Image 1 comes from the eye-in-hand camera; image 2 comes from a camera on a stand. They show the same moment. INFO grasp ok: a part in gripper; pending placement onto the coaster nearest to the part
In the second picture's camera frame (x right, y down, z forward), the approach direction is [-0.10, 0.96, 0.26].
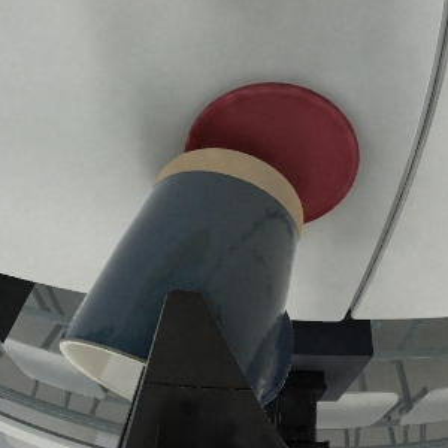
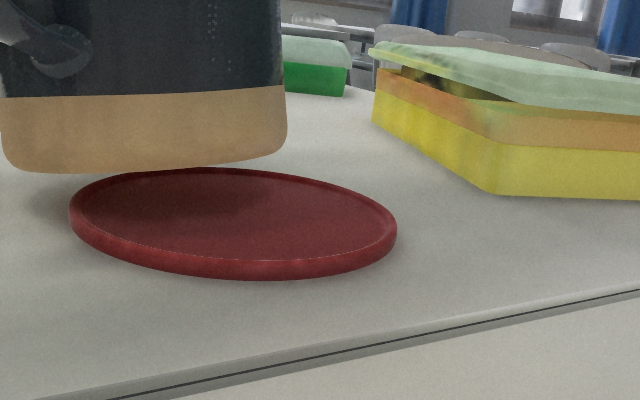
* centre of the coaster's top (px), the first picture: [271, 167]
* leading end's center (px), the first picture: [230, 203]
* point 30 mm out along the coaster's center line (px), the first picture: [270, 208]
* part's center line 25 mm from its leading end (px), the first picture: [215, 240]
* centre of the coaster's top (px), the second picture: [238, 204]
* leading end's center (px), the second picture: [152, 158]
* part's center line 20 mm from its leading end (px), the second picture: [146, 87]
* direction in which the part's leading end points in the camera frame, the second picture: [0.05, 0.99, 0.16]
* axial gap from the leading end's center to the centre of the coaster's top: 9.3 mm
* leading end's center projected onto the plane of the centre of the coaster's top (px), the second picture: [151, 189]
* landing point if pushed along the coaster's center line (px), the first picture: [231, 192]
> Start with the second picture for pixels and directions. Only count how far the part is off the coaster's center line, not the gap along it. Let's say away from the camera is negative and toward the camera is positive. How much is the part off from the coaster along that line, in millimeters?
-11.2 mm
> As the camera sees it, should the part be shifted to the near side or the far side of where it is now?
the near side
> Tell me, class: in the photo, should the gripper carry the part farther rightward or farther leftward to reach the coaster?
It should carry it farther rightward.
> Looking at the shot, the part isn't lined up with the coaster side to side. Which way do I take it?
Right
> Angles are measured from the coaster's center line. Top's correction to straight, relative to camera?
7° toward the camera.
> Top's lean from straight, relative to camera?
7° away from the camera.
